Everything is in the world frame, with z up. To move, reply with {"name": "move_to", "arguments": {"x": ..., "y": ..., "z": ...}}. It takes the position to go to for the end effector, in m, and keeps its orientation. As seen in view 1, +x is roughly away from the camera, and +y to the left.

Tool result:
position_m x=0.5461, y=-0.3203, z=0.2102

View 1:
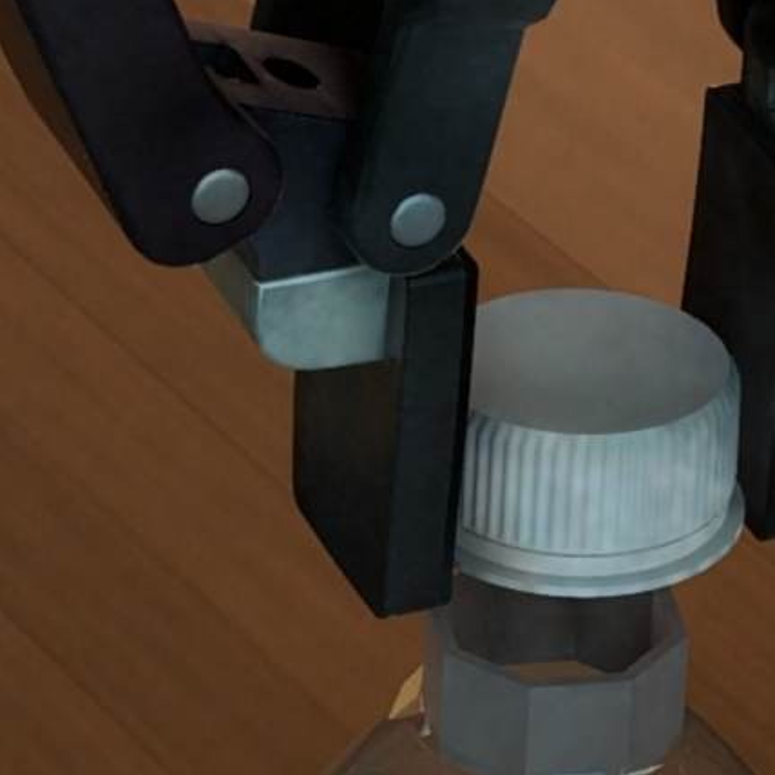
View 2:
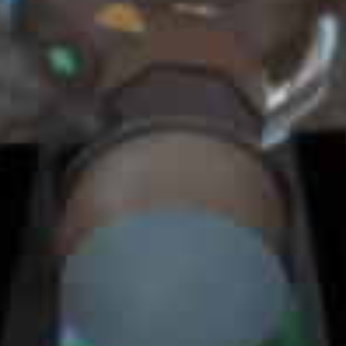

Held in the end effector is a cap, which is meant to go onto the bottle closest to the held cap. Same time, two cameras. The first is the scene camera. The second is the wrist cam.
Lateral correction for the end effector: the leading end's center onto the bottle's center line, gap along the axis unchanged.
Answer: {"name": "move_to", "arguments": {"x": 0.5492, "y": -0.3193, "z": 0.2102}}
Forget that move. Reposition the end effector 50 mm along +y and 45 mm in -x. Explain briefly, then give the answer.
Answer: Now at x=0.5461, y=-0.3203, z=0.2102
Move by x=-0.0450, y=0.0500, z=0.0000
x: 0.5461 - 0.0450 = 0.5011
y: -0.3203 + 0.0500 = -0.2703
z: 0.2102 + 0.0000 = 0.2102
So: {"name": "move_to", "arguments": {"x": 0.5011, "y": -0.2703, "z": 0.2102}}
